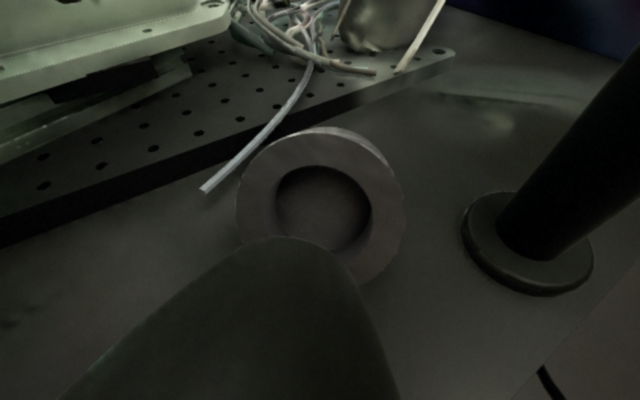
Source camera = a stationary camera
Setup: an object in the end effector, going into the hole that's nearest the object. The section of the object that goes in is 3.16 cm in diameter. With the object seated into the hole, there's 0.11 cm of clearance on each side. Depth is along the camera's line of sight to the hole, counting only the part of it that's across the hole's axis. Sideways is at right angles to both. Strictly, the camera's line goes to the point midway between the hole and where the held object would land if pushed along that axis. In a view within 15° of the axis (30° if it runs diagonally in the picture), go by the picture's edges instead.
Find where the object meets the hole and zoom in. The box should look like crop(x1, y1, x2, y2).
crop(130, 70, 460, 400)
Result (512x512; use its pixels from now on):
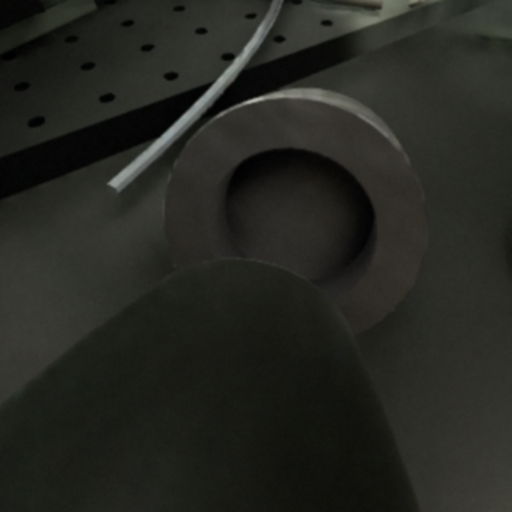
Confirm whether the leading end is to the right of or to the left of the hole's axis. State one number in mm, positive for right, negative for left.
0.0
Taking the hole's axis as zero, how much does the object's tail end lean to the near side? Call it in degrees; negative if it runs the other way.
-8
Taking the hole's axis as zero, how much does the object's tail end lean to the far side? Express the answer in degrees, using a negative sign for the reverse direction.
+8
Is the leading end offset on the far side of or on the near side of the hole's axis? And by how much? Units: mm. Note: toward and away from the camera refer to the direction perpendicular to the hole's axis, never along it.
near side, 0.1 mm
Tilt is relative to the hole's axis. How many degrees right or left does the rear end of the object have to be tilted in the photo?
4° left.
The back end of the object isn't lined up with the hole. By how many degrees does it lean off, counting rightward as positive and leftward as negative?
+4°
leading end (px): x=248, y=338
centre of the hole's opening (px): x=289, y=233
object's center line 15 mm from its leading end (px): x=213, y=461
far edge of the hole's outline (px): x=262, y=302
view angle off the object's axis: 46°
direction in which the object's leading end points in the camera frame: [0.11, -0.45, 0.89]
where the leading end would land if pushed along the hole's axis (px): x=290, y=232
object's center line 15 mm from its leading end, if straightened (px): x=207, y=441
